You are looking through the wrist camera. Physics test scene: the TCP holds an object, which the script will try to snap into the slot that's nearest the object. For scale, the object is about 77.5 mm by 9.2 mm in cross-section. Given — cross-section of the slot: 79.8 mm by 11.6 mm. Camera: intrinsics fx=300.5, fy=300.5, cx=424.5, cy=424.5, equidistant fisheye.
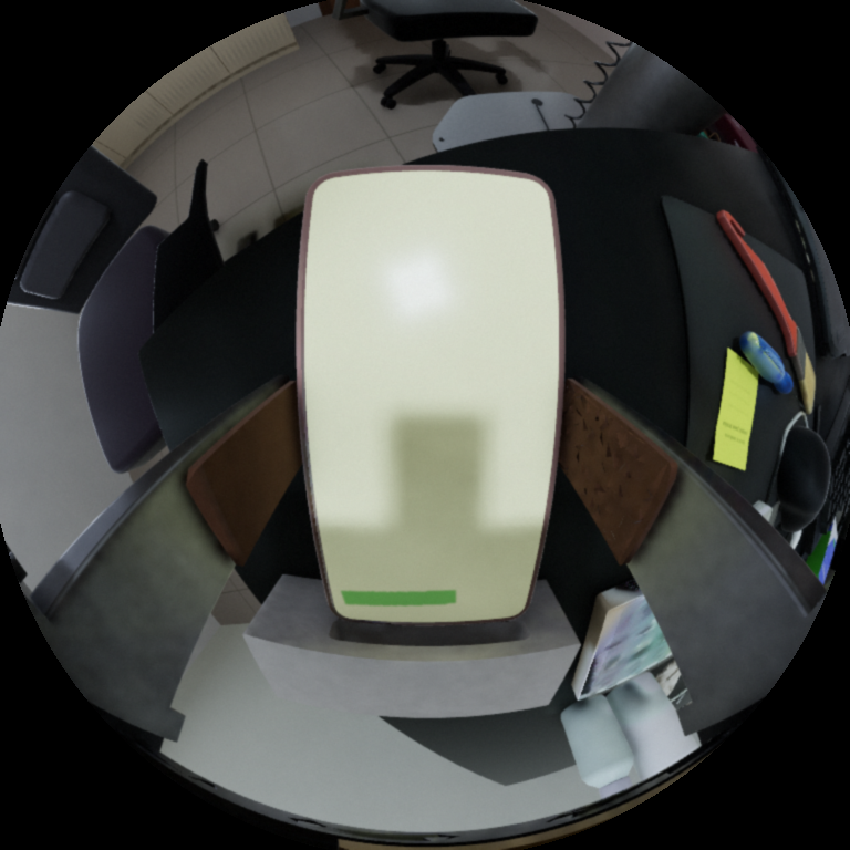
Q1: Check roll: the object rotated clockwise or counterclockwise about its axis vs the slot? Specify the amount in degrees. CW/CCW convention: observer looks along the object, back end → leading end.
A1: 0°
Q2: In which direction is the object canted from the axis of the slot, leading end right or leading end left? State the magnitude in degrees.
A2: 0°
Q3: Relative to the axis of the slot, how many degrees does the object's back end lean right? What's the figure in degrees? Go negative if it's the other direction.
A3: 0
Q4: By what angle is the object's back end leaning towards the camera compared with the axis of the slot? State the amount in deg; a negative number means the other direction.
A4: 2
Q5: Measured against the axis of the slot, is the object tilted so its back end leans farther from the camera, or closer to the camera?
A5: closer
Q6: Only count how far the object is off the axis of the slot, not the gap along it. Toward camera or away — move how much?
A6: 4 mm toward the camera.
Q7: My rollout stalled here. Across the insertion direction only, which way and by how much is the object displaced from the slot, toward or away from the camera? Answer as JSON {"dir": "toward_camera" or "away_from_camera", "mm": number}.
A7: {"dir": "away_from_camera", "mm": 4}
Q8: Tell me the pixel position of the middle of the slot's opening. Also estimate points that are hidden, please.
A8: (429, 635)
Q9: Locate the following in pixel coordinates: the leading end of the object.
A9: (428, 620)
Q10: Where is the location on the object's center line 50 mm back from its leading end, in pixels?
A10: (430, 512)
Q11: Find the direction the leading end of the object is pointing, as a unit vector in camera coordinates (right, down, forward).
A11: [0.00, 0.98, 0.19]
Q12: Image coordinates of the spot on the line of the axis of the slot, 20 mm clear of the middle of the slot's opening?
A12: (430, 601)
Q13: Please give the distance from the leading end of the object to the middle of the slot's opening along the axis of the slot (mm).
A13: 5 mm
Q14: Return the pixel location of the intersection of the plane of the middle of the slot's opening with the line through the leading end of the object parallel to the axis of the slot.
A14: (428, 628)
